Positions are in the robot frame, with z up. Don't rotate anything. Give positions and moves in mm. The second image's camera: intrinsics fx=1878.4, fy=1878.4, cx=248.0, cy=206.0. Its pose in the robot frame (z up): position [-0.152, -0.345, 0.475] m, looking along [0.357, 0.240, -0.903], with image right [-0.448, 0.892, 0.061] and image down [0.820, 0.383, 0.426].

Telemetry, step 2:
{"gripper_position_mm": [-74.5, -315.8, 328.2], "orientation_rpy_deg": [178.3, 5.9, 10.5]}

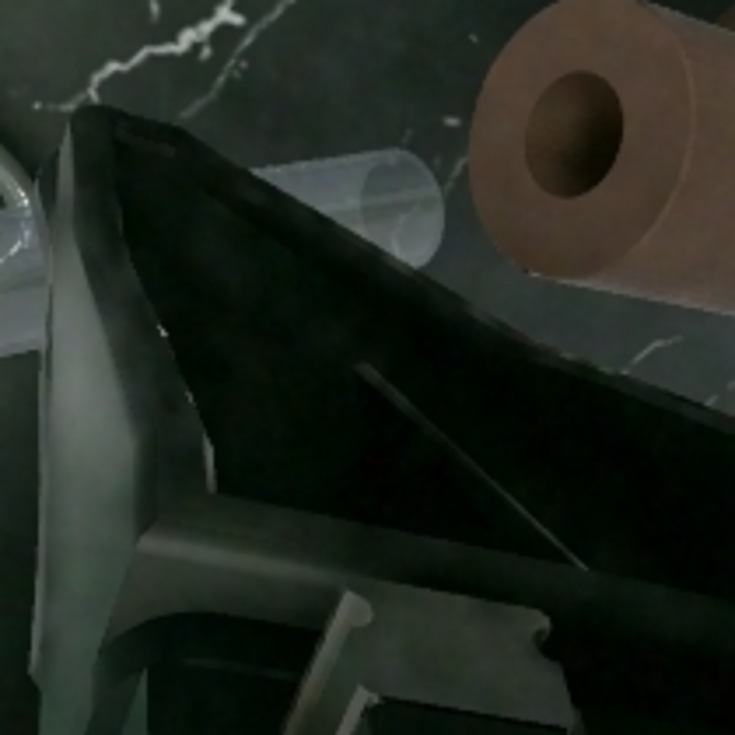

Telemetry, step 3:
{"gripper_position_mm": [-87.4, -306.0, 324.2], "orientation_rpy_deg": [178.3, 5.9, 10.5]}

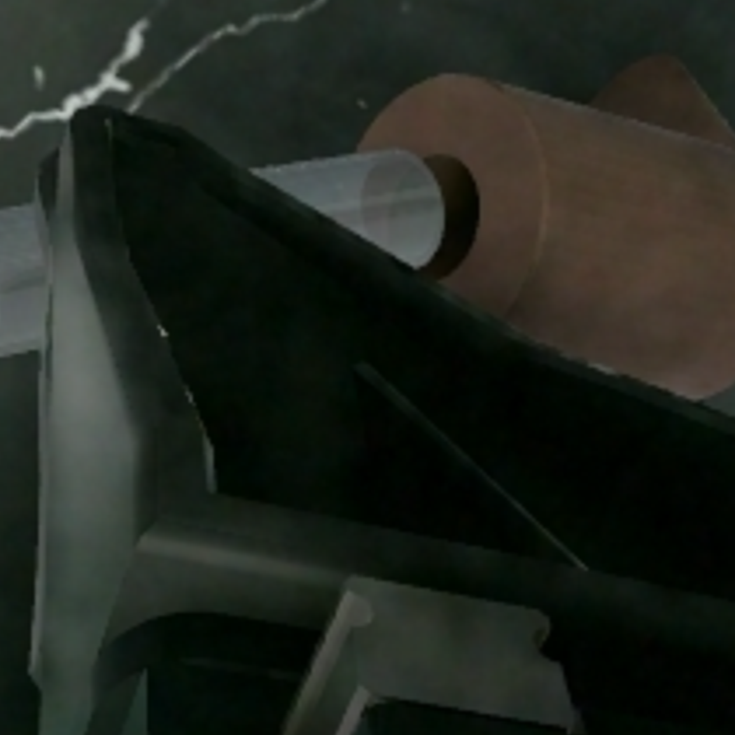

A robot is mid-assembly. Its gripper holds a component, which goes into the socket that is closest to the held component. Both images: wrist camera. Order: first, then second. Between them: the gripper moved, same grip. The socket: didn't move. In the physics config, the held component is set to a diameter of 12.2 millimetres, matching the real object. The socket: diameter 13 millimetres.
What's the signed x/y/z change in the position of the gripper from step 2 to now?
[-12.9, 9.8, -4.0]
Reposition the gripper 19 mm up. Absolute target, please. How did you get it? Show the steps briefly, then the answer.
Now at [-87.4, -306.0, 324.2]
Move by [0.0, 0.0, 19.0]
x: -87.4 + 0.0 = -87.4
y: -306.0 + 0.0 = -306.0
z: 324.2 + 19.0 = 343.2
Answer: [-87.4, -306.0, 343.2]
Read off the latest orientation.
[178.3, 5.9, 10.5]
